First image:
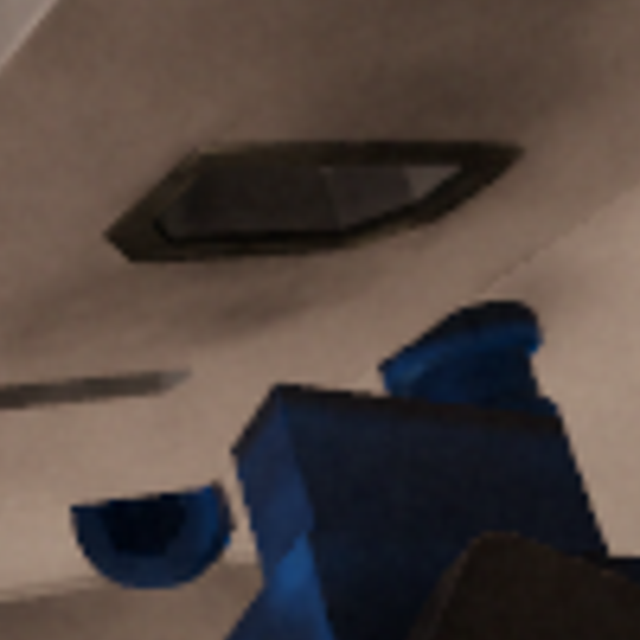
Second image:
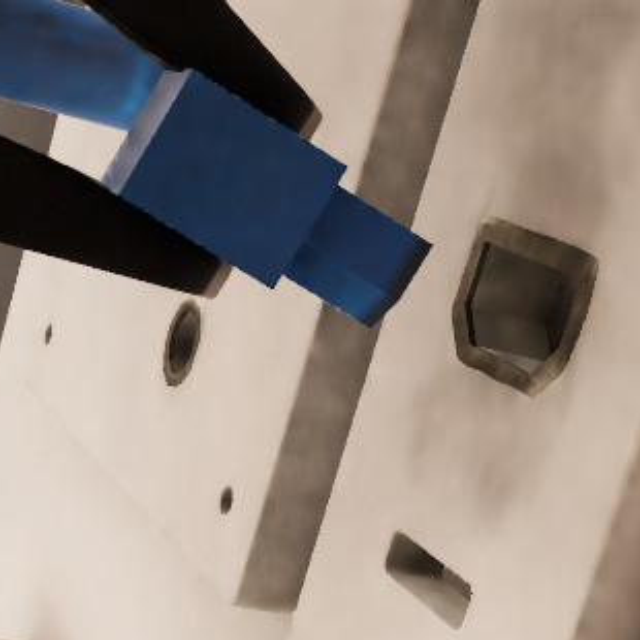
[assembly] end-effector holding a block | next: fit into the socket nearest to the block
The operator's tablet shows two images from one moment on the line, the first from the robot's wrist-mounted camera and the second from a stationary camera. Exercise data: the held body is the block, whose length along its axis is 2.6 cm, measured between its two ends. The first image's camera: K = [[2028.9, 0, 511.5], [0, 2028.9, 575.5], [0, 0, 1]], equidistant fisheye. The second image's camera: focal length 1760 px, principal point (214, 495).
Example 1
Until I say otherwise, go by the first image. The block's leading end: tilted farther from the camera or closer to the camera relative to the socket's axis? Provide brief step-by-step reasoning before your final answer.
If it were straight, the block would be seen about 77° from end-on
It's seen about 56° from end-on
Its rear end leans 77 - 56 = 21° closer to the camera, so its leading end points farther from the camera
Answer: Farther
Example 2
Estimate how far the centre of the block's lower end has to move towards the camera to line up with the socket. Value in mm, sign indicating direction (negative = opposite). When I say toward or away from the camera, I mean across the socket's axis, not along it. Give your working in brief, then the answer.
The first image: leading end at (385, 450), socket at (305, 205)
The second image: leading end at (382, 278), socket at (514, 309)
Let g be the gap along the axis, d the offset away from the first image's camera, and s the offset to the right in the first image
s ≈ 0.3 mm
In the first image it looks 13.7 mm out along the axis: 0.94 g + 0.34 d = 13.7
In the second image it looks 0.1 mm across the axis (down is positive): 0.84 d - 0.55 s = 0.1
Solving: g = 14.5 mm, d = 0.3 mm
Answer: 0.3
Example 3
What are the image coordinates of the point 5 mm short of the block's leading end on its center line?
(409, 527)
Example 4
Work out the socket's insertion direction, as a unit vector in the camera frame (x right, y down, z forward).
[-0.30, -0.94, 0.15]
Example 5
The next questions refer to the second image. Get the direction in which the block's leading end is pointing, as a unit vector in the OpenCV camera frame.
[0.84, 0.48, 0.23]
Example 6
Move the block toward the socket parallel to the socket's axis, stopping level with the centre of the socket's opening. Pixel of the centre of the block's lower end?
(516, 311)
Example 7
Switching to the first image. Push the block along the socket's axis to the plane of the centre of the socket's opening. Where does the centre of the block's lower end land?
(310, 205)
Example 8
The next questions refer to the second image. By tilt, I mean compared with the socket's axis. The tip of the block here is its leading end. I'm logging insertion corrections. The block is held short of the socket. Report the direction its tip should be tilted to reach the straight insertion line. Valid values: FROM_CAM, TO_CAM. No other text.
FROM_CAM
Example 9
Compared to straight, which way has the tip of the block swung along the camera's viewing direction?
Toward the camera
